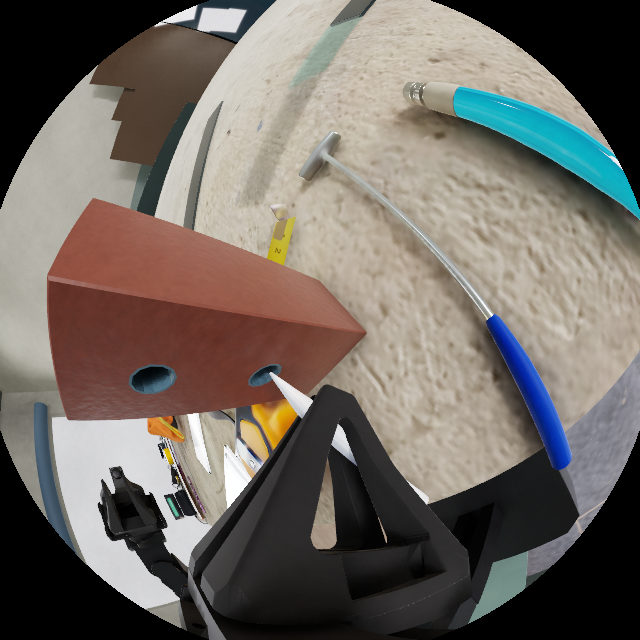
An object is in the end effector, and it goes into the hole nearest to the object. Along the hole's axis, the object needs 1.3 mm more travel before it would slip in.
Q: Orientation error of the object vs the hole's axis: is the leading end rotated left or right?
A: Left

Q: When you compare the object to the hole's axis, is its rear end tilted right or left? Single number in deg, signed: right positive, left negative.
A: +14

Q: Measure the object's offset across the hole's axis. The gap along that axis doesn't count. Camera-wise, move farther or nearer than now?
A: Farther

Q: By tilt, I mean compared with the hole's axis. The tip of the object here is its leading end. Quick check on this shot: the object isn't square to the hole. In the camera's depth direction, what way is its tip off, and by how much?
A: Toward the camera, 16°

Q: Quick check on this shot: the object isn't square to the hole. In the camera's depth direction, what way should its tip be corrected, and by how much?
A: Away from the camera, 16°
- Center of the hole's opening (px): (265,375)
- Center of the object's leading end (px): (270,372)
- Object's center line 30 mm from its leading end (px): (329,429)
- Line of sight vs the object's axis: 82°
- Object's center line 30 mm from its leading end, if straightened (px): (314,443)
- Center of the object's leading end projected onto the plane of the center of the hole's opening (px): (268,370)
